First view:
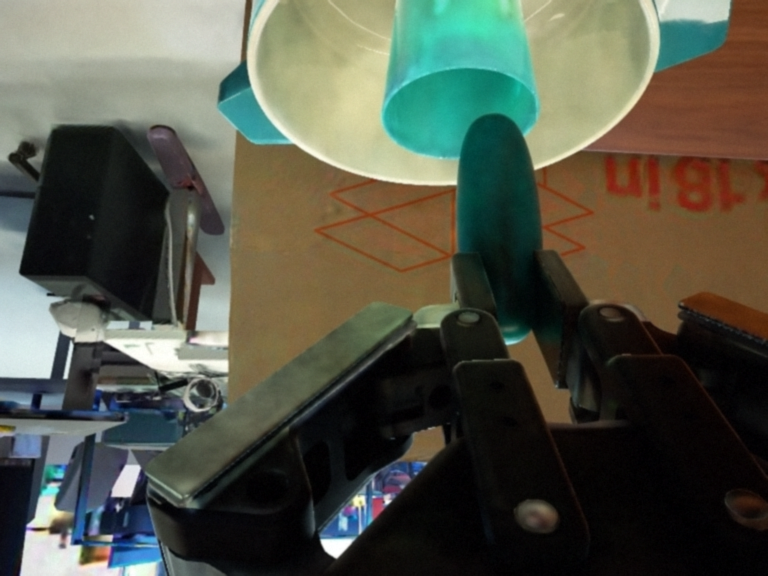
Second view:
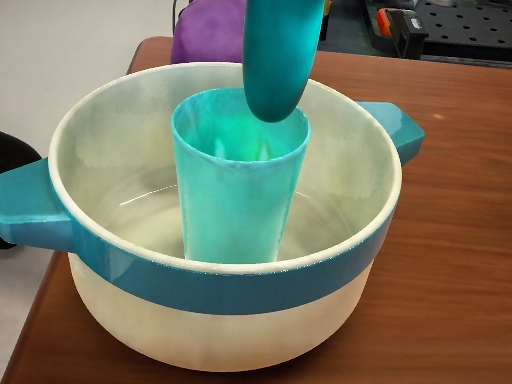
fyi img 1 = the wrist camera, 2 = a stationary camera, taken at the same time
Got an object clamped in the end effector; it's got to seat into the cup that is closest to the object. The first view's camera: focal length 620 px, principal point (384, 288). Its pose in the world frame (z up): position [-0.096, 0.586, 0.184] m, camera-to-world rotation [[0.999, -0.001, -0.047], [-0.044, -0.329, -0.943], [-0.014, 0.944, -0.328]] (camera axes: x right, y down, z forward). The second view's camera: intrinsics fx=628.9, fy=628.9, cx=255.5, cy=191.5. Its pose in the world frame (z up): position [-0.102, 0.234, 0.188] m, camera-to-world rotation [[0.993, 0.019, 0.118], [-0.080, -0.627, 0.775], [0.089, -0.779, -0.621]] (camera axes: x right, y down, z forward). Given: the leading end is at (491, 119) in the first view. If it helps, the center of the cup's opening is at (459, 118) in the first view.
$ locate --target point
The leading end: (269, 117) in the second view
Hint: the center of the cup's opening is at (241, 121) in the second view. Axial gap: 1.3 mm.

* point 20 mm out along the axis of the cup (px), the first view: (461, 175)
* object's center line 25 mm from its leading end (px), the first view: (495, 192)
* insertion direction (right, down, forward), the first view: [0.01, -0.94, 0.33]
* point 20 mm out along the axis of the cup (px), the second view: (246, 70)
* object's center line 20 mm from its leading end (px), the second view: (275, 66)
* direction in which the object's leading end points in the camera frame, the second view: [-0.10, 0.77, 0.63]
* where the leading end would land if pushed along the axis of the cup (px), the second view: (268, 120)
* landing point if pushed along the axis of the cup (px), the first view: (491, 115)
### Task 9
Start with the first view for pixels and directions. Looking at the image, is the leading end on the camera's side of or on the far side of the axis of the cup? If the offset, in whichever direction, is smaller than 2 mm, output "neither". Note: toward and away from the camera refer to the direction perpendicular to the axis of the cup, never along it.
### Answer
neither
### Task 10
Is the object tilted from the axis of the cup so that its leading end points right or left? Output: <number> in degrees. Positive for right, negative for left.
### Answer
0
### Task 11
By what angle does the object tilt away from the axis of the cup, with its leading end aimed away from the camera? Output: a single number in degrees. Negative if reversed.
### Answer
-1
